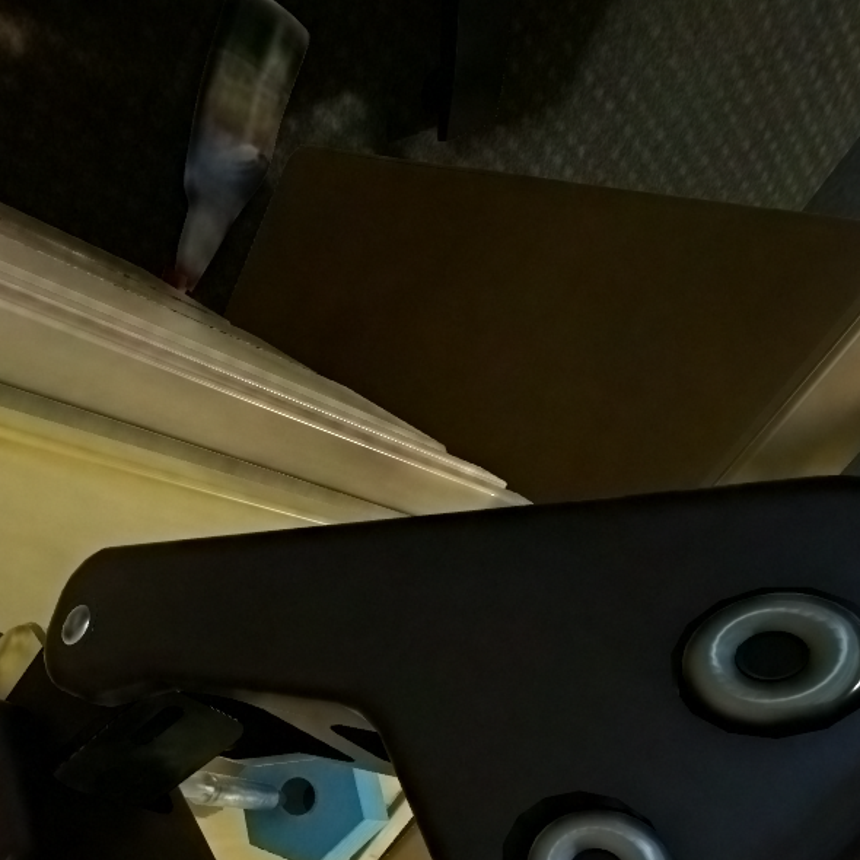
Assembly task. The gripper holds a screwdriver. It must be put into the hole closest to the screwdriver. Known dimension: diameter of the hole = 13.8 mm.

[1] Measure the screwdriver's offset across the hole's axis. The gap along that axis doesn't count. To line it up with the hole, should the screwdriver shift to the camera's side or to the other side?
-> the camera's side

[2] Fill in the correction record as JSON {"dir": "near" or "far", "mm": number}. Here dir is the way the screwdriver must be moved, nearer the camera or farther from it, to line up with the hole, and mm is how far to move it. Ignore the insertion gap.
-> {"dir": "near", "mm": 4.1}

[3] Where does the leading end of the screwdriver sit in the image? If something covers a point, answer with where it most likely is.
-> (284, 799)

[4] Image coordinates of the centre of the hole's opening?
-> (297, 796)

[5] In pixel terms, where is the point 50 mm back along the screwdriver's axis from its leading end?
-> (216, 789)

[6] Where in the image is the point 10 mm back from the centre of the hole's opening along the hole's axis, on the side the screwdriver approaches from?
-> (285, 794)

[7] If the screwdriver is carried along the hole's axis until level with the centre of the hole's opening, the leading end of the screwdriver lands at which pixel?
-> (286, 799)

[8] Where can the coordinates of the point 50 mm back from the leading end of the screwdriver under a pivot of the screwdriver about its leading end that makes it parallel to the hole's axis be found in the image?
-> (215, 790)

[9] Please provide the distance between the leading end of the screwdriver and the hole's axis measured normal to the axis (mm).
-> 4.5 mm

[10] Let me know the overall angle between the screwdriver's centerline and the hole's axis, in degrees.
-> 0.8°
